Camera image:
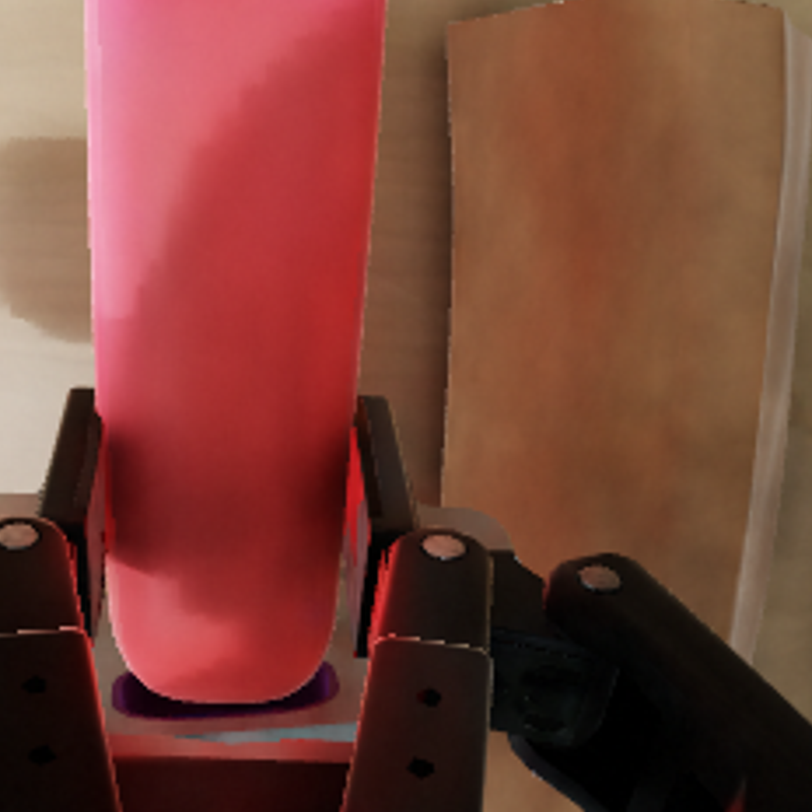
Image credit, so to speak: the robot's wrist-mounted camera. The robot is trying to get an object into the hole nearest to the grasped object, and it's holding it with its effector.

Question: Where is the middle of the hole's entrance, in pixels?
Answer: (224,686)
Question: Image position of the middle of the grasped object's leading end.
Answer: (223,687)
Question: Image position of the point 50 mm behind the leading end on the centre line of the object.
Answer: (232,399)
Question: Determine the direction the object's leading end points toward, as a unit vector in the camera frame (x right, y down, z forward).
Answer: [-0.01, 0.94, 0.34]
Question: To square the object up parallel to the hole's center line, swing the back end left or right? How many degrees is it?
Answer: left, 4.6 deg
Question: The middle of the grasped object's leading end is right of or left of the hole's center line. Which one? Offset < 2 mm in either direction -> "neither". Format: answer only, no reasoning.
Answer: neither
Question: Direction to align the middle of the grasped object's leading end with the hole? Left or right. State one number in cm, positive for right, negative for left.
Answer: 0.03
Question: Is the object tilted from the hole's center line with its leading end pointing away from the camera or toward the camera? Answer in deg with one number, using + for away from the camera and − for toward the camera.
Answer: 2.7
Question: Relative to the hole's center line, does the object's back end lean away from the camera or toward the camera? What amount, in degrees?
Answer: toward, 2.7 deg
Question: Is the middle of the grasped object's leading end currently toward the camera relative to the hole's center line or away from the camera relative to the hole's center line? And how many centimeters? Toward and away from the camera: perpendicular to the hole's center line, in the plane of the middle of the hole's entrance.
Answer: toward, 0.65 cm
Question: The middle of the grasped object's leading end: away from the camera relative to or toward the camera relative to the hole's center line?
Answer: toward
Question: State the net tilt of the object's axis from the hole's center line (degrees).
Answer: 5.3 deg
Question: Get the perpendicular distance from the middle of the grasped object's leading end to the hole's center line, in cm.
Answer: 0.65 cm
